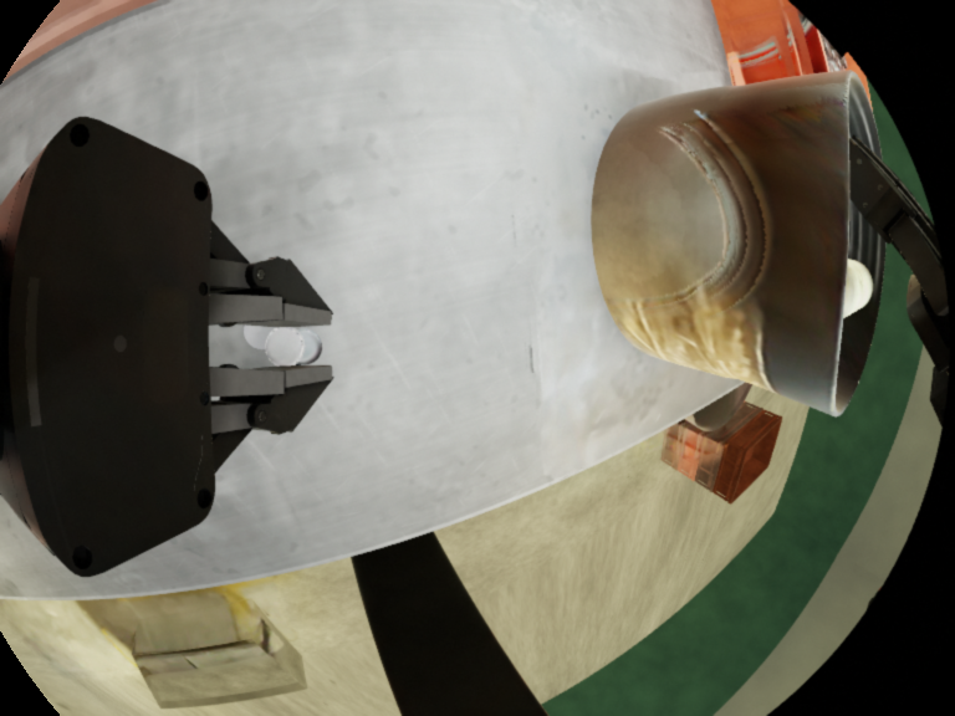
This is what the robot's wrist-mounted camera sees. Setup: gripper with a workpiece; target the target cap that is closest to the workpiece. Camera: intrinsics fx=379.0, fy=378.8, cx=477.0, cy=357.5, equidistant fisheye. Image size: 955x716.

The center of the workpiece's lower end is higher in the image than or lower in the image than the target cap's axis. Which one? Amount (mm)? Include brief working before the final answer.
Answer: Leading end at (285, 346), target cap at (304, 347)
Gap along the axis ≈ 18.0 mm
Pushed straight on, it lands at (287, 337)
Its miss has a component of 11.9 px toward the top of the picture
Scale that way ≈ 1.91 px/mm
Offset = 11.9 / 1.91 = 6.2 mm
Answer: Higher, 6.2 mm
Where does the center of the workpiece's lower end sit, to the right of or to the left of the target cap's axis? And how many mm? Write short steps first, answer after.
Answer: Leading end at (285, 346), target cap at (304, 347)
Gap along the axis ≈ 18.0 mm
Pushed straight on, it lands at (287, 337)
Its miss has a component of 15.1 px to the left
Scale that way ≈ 1.89 px/mm
Offset = 15.1 / 1.89 = 8.0 mm
Answer: Left, 8.0 mm
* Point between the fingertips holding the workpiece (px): (305, 346)
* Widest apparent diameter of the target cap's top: 37 px
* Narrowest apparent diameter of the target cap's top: 36 px
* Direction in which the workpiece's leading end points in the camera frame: [-0.28, -0.07, 0.96]
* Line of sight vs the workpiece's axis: 13°
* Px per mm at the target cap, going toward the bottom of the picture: 1.9
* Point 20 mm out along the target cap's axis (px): (303, 358)
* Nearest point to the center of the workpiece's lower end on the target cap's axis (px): (303, 357)
